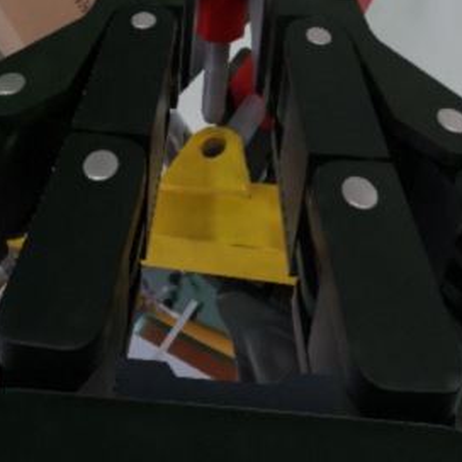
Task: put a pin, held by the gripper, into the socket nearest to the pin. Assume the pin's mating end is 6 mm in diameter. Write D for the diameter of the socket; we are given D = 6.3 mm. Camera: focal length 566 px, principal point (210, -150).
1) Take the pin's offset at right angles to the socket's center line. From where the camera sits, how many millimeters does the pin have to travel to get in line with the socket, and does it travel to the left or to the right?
1.7 mm, to the left

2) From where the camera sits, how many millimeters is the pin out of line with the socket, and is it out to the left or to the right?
1.7 mm, to the right

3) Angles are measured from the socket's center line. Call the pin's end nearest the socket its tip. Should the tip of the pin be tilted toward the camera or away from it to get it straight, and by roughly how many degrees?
Away from the camera, 2°

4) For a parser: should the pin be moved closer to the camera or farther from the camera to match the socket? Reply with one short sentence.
It should be moved farther from the camera.

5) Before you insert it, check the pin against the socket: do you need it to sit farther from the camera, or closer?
Farther

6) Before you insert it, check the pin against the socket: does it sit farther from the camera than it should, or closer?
Closer

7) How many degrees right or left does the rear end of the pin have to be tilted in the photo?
15° left.
